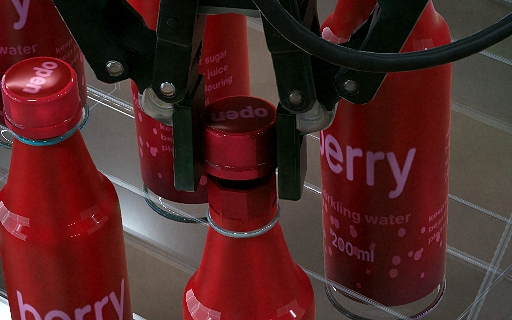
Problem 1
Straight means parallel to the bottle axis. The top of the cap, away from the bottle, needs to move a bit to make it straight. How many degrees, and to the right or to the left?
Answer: 1.5° to the left
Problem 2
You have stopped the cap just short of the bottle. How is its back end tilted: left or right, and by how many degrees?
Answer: Right, 1.5°
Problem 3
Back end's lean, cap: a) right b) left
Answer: a
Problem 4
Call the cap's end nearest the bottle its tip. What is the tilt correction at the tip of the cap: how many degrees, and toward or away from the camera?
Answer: 7.2° away from the camera
